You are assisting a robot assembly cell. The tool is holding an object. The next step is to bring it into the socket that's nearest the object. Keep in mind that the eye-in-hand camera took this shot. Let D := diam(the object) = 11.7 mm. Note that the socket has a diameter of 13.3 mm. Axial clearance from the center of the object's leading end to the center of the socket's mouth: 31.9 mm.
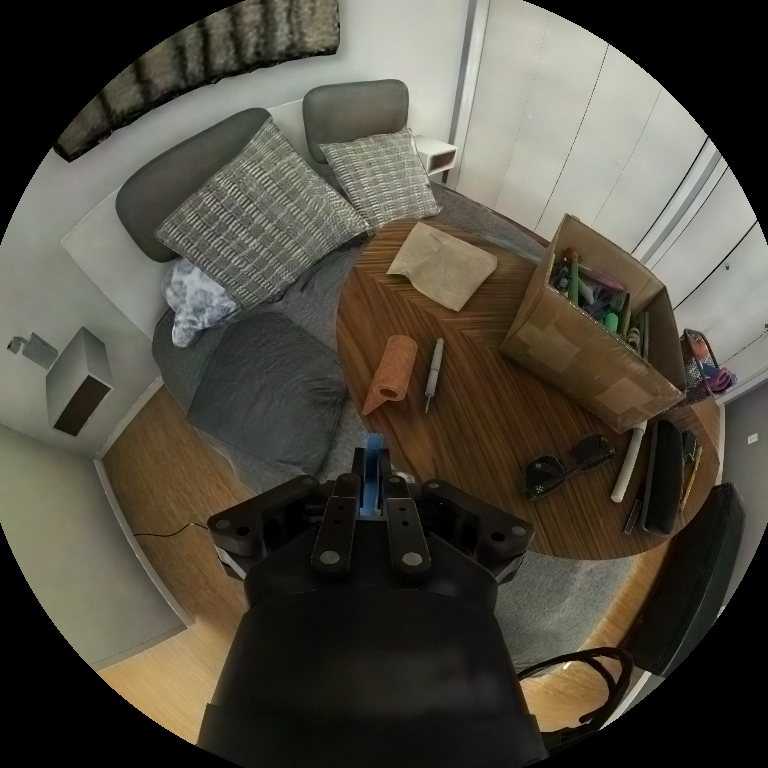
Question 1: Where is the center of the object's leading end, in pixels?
(376, 434)
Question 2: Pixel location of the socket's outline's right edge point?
(397, 396)
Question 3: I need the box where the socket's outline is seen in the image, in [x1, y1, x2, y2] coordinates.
[379, 388, 397, 397]
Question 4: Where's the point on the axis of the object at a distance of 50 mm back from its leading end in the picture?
(367, 508)
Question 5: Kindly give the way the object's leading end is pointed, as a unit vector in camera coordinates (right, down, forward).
[0.11, -0.92, 0.38]
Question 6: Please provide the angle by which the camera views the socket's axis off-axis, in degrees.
66.0 degrees
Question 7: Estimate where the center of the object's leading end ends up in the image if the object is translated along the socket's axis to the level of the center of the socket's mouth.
(388, 393)
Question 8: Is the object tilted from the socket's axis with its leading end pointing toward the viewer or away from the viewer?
toward
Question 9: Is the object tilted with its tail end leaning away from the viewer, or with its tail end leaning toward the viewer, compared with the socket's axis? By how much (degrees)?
away, 2.9 degrees
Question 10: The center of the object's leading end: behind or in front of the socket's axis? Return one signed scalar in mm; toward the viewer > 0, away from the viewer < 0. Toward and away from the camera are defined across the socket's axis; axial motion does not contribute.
0
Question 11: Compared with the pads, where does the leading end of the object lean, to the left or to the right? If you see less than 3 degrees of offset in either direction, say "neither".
right
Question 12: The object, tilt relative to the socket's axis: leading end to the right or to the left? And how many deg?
left, 9.1 degrees
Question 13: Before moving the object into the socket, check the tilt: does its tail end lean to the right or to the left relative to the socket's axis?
right
